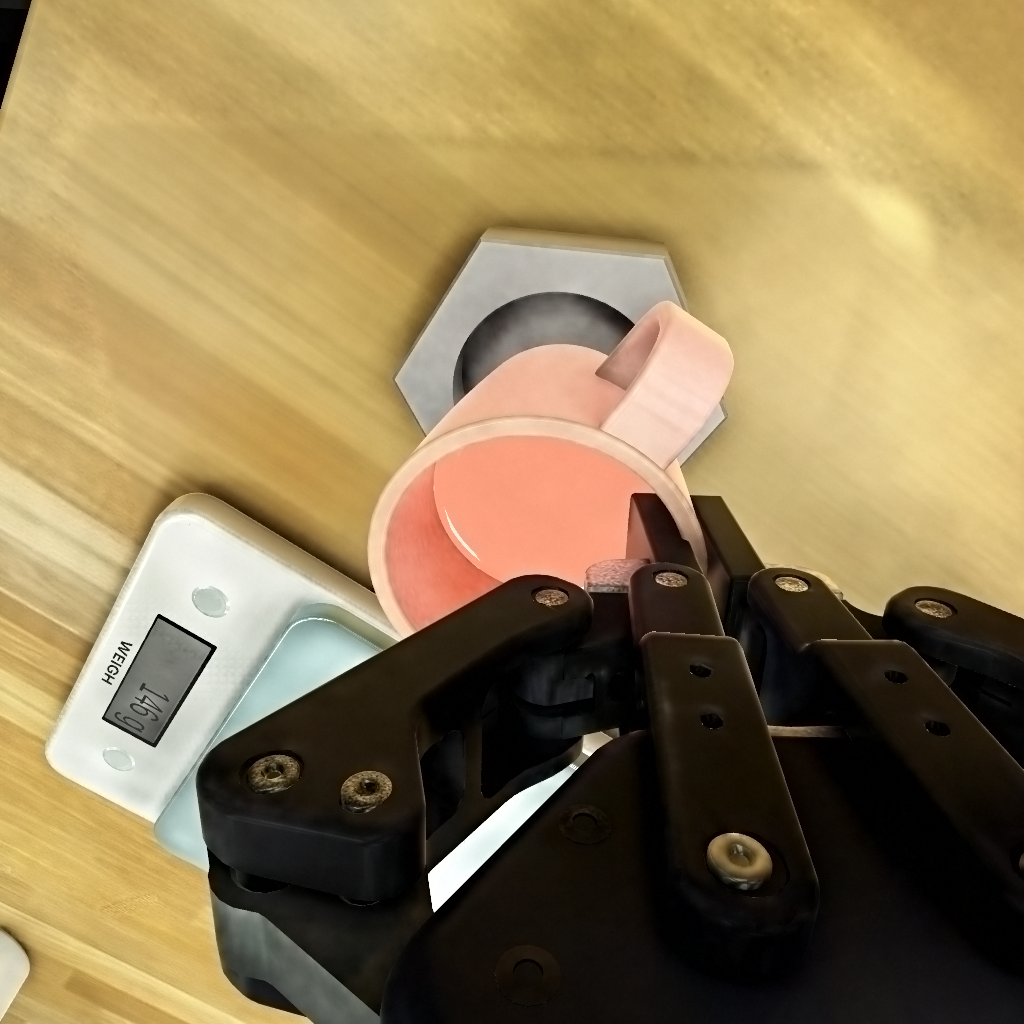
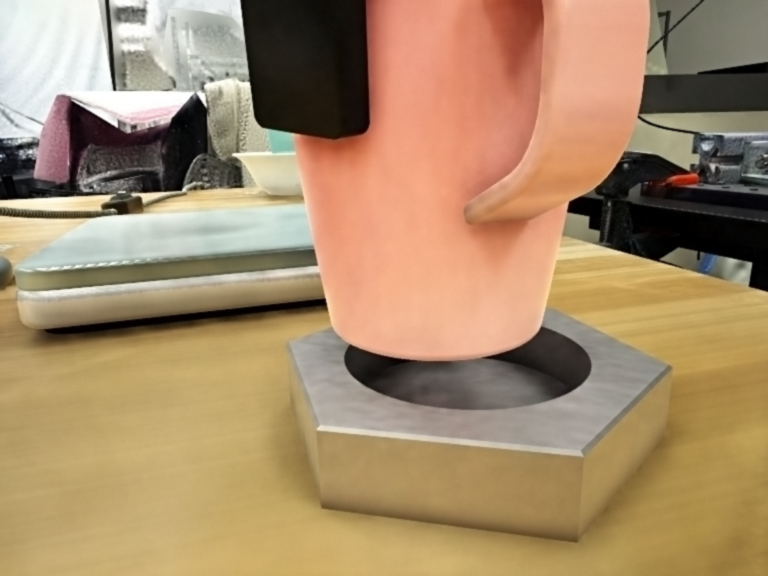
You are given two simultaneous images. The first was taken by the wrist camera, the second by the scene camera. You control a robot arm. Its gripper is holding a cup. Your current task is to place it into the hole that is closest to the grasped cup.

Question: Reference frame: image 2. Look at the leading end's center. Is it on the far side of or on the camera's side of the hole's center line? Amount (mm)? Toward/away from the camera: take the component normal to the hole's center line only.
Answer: Far side, 1.5 mm

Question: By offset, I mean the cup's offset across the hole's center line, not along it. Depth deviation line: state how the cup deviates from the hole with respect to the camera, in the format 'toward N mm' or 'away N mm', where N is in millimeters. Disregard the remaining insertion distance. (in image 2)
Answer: away 1.5 mm

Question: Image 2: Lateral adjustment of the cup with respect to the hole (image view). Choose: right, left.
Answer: Right

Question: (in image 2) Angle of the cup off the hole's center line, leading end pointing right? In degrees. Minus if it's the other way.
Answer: 0

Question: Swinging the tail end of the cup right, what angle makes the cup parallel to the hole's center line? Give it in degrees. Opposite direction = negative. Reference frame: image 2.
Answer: 0

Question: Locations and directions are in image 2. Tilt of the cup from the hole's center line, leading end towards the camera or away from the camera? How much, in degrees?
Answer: 0°
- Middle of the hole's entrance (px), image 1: [556, 398]
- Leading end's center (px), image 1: [562, 431]
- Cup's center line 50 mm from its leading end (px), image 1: [542, 531]
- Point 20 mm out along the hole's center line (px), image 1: [548, 429]
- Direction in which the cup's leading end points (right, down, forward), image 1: [0.14, -0.49, 0.86]
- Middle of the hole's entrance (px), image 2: [463, 352]
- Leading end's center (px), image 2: [434, 323]
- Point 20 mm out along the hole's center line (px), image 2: [464, 267]
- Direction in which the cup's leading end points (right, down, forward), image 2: [0.03, 0.96, 0.27]
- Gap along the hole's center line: 6.5 mm
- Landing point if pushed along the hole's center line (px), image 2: [434, 349]
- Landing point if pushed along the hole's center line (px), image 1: [565, 421]
